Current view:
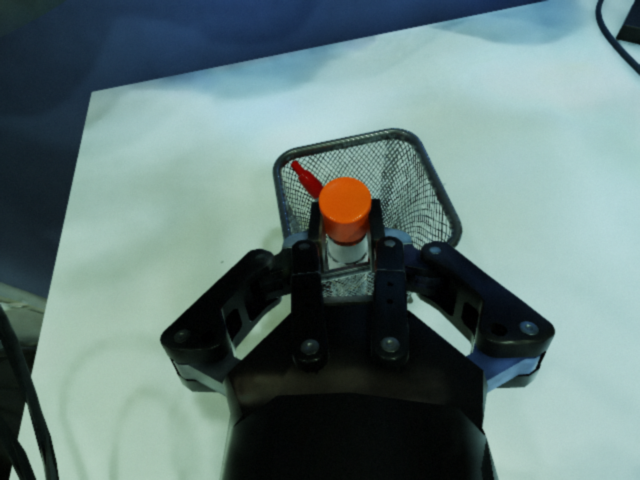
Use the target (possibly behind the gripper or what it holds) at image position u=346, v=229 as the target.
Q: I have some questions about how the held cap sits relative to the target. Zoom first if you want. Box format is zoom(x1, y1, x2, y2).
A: zoom(280, 170, 400, 290)
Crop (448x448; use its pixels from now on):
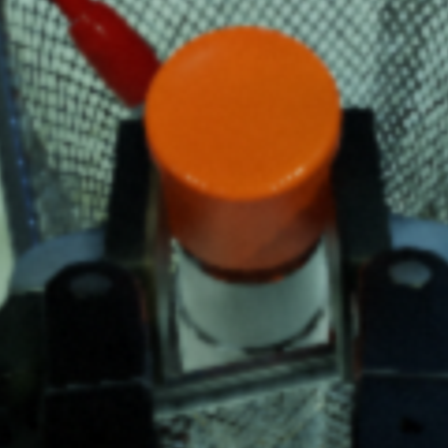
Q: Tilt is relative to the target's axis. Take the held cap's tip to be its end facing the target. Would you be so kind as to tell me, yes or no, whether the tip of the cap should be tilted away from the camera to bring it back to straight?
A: No
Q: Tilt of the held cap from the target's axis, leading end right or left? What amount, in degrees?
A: 0.6° right
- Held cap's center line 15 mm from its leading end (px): [244, 142]
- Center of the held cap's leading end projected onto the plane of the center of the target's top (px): [248, 224]
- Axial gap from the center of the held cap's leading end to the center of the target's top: 9.9 mm
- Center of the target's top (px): [249, 222]
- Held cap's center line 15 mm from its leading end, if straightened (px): [244, 126]
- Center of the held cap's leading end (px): [246, 188]
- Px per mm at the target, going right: 6.4
